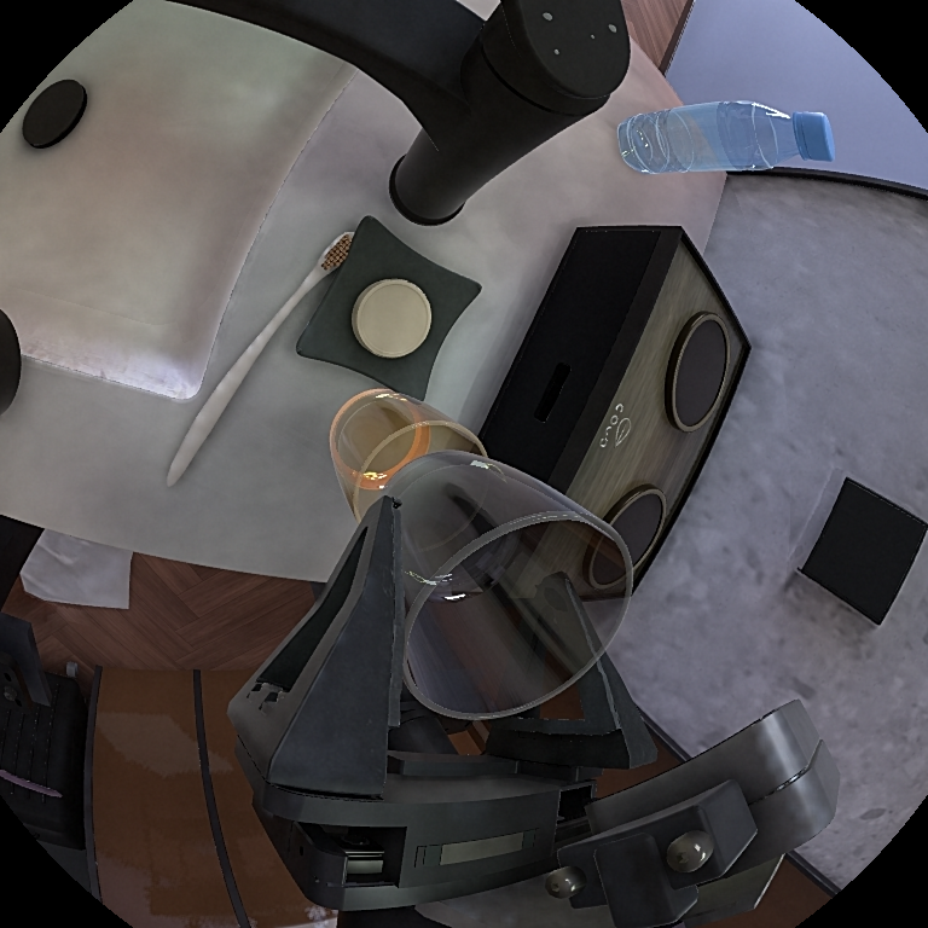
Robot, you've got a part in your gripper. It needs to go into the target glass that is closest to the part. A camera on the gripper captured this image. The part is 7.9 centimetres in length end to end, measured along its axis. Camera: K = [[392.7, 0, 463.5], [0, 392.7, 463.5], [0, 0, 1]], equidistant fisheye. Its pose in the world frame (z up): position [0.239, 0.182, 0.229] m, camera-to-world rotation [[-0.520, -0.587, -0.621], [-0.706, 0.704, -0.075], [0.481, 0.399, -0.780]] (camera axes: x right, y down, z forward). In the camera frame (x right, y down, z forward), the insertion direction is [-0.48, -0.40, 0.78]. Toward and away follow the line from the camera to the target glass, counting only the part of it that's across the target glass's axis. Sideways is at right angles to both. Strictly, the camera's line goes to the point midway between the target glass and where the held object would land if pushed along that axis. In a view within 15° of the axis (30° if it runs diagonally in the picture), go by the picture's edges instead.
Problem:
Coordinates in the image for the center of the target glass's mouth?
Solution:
(426, 492)
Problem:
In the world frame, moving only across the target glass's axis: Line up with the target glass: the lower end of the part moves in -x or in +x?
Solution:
-x
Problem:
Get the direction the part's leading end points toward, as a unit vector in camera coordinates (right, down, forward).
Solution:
[-0.34, -0.27, 0.90]
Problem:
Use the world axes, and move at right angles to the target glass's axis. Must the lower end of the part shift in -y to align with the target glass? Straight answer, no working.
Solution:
Yes
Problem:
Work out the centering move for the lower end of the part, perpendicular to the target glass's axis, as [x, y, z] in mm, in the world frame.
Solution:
[-1.2, -2.0, 0.0]
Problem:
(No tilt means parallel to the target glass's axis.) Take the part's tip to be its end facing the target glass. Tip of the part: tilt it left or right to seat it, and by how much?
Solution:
Left by 2°
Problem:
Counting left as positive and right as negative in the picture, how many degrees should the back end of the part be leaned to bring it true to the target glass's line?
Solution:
-2°
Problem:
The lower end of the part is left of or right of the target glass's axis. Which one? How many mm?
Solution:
Left, 2.1 mm
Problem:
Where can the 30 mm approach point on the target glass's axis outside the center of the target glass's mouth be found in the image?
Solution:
(455, 525)
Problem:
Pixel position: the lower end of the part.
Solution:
(443, 519)
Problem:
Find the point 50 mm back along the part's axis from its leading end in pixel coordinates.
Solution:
(489, 580)
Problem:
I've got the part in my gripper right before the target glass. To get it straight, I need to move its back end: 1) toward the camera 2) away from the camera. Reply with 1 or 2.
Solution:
2
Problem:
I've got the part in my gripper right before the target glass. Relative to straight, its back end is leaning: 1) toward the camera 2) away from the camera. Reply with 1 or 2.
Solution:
1
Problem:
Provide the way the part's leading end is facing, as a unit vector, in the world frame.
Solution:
[-0.23, -0.02, -0.97]
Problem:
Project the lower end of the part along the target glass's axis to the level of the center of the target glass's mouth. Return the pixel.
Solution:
(422, 494)
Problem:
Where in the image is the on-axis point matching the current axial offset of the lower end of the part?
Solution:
(448, 517)
